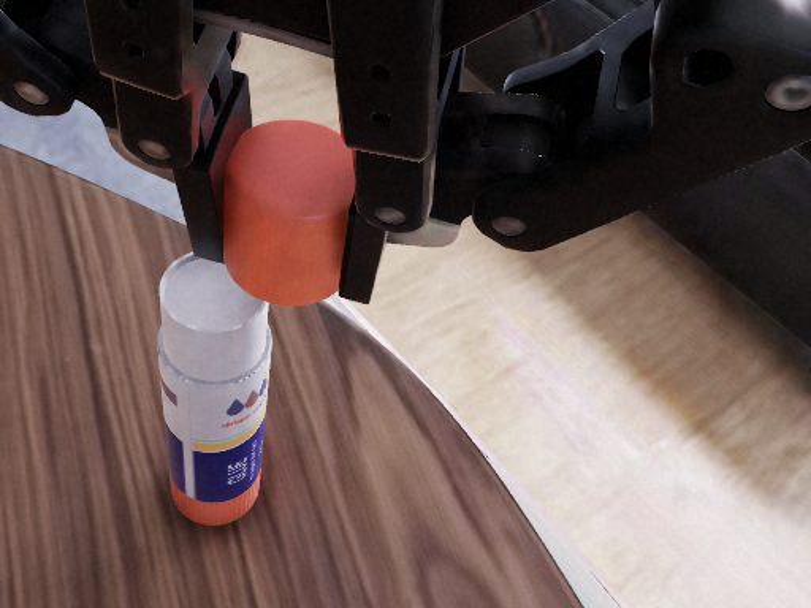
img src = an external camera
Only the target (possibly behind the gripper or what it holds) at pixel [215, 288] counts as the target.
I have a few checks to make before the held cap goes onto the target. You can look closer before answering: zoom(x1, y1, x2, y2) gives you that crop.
zoom(30, 0, 480, 450)
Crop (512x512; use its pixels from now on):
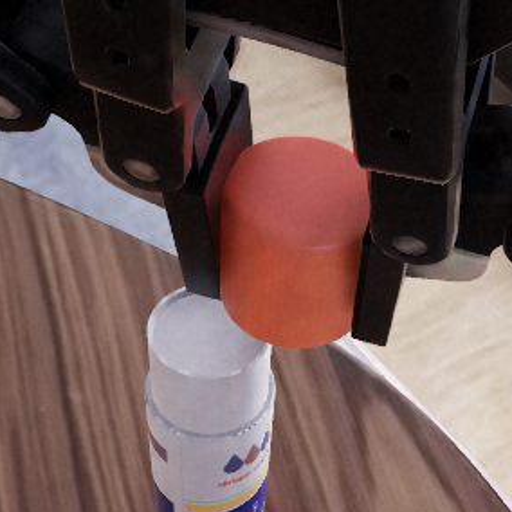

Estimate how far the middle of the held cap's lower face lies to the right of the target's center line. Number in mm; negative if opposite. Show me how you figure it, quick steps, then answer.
Leading end at [295, 290], target at [210, 328]
Gap along the axis ≈ 17.0 mm
Pushed straight on, it lands at [289, 347]
Its miss has a component of 80.3 px to the right
Scale that way ≈ 5.23 px/mm
Offset = 80.3 / 5.23 = 15.4 mm
Answer: +15.4

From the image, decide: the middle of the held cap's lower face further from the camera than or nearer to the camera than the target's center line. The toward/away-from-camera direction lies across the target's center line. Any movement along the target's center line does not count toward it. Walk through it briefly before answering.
Leading end at [295, 290], target at [210, 328]
Gap along the axis ≈ 17.0 mm
Pushed straight on, it lands at [289, 347]
Its miss has a component of 14.7 px nearer to the camera
Scale that way ≈ 4.05 px/mm
Offset = 14.7 / 4.05 = 3.6 mm
Answer: Nearer

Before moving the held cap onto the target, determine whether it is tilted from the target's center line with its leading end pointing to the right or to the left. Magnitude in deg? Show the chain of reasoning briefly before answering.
Leading end at [295, 290]
20 mm back along its center line: [302, 211]
If it were straight, that would be at [303, 211]
The difference has a component of 1.5 px to the left
At about 6.1 px/mm, that's 1.5 / 6.1 = 0.2 mm
Its top leans asin(0.2 / 20) = 1° that way, so its leading end points to the right
Answer: 1° right
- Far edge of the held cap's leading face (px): [296, 236]
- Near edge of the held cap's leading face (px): [294, 349]
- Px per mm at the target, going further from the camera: 4.0
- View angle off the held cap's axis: 41°
